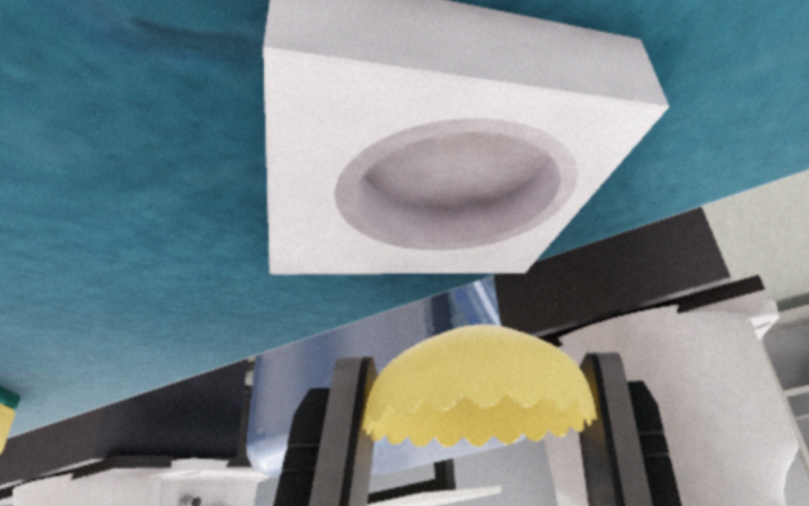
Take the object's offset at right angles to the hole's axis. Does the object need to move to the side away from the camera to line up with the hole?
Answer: No
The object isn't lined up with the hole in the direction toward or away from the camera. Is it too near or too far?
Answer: Too far
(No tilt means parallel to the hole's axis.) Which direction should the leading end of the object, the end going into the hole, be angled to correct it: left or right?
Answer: left
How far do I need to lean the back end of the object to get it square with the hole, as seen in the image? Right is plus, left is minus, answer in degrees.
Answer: 6°
